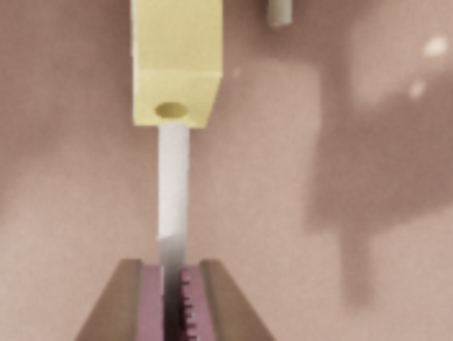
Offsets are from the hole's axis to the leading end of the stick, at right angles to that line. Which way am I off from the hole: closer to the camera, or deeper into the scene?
Closer to the camera.
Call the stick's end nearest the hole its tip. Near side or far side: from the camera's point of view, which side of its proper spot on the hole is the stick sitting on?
Near side
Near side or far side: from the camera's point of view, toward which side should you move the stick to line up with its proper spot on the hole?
Far side
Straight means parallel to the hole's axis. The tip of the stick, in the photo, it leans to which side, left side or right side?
right
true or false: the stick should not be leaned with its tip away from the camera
false
